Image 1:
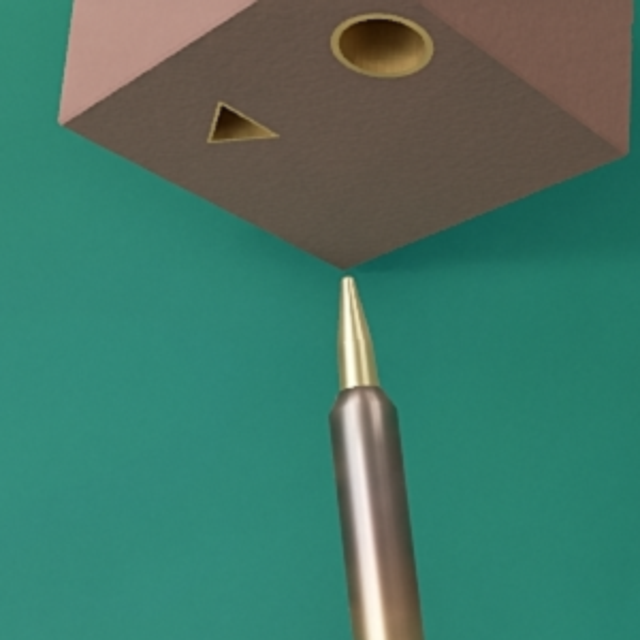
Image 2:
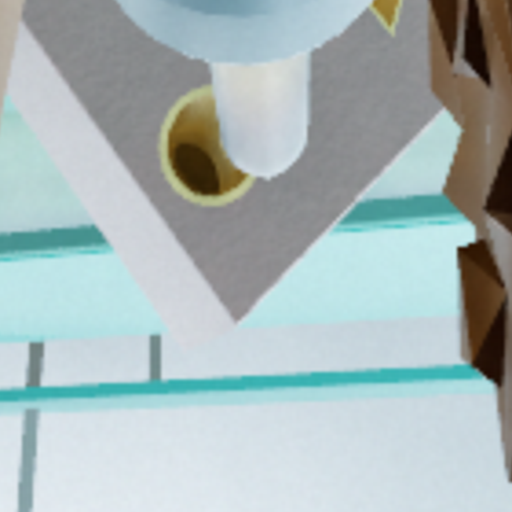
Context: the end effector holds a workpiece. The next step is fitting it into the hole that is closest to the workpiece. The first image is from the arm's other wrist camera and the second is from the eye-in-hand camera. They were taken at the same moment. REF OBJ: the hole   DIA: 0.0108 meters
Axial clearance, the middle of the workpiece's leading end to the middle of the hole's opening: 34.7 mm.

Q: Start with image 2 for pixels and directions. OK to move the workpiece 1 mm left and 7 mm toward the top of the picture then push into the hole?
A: No. Swing the workpiece's rear end 10° right and 4° toward the bottom of the picture, pivoting on its leading end. Then make that move, and push it straight in.

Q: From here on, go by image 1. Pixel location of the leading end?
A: (347, 276)

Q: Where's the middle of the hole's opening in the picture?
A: (382, 46)

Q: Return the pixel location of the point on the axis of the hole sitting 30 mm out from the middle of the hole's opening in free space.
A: (365, 269)

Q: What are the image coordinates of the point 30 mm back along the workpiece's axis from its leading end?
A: (376, 534)

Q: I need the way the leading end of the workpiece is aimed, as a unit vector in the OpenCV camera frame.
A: [-0.11, -0.98, 0.15]

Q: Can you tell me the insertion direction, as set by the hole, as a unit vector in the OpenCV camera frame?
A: [0.06, -0.97, 0.22]

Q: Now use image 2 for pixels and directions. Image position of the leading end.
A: (267, 171)

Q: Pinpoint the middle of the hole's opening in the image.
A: (212, 144)

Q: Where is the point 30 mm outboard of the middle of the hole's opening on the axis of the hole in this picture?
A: (249, 96)

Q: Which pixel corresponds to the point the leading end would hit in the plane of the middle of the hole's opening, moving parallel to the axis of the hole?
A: (220, 216)

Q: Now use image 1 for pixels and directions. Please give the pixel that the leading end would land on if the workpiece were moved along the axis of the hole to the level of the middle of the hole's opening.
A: (367, 7)
